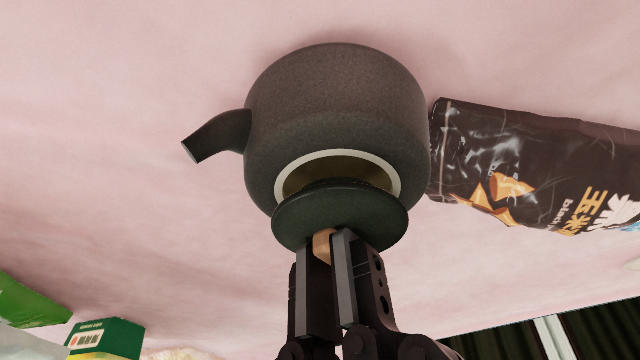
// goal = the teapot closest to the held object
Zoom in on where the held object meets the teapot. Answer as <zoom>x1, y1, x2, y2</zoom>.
<zoom>190, 90, 410, 310</zoom>
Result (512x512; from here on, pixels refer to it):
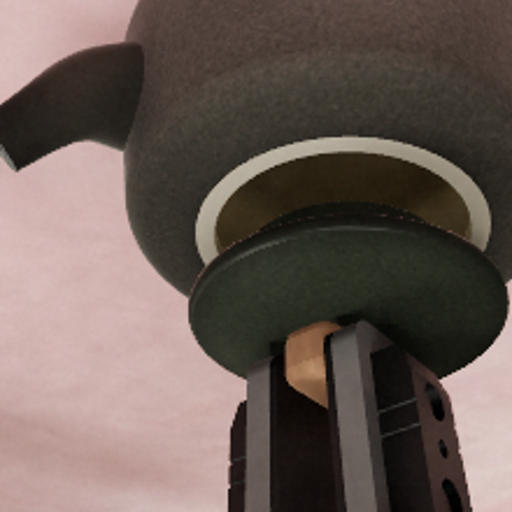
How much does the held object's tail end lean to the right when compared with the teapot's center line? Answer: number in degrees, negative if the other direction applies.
0
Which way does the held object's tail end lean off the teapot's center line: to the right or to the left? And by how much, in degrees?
0°
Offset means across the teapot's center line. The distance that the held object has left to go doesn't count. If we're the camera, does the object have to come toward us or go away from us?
toward us
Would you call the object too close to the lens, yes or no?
No
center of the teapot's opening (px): (342, 241)
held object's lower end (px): (344, 268)
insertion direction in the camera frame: [-0.01, -0.77, 0.64]
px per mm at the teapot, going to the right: 5.0
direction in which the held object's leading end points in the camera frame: [-0.01, -0.76, 0.64]
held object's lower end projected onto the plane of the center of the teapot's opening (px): (344, 254)
